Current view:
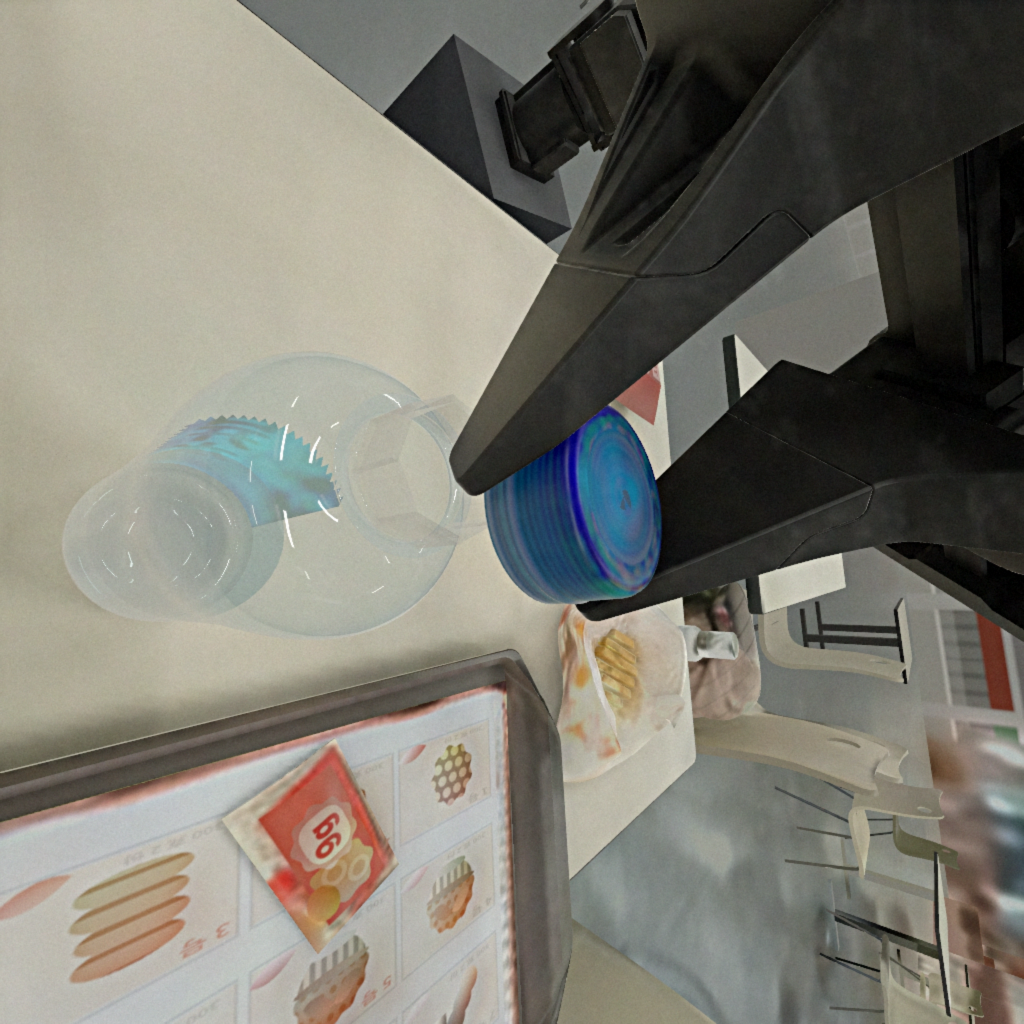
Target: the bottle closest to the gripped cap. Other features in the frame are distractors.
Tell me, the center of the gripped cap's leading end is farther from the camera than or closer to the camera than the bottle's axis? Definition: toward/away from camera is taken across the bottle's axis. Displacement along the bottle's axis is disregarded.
farther

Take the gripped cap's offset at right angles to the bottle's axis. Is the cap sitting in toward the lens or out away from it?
out

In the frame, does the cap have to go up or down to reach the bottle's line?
It has to go up in the frame.

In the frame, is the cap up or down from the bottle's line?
It's down from the line in the frame.

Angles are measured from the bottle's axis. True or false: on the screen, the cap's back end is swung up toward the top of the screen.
True

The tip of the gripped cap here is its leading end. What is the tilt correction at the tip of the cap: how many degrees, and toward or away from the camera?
2° away from the camera

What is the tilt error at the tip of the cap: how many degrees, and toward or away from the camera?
2° toward the camera

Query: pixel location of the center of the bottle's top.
(455, 468)

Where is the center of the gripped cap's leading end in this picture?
(544, 512)

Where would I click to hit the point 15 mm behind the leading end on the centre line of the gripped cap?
(620, 497)

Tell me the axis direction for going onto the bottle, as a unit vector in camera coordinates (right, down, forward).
[-0.75, 0.12, 0.65]

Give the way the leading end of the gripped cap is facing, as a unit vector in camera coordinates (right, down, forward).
[-0.76, 0.16, 0.63]

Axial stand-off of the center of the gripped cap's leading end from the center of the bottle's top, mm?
11.8 mm

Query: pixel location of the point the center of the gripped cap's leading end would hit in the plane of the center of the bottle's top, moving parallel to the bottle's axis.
(496, 519)

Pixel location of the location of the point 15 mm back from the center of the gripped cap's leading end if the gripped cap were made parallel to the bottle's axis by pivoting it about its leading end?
(620, 501)
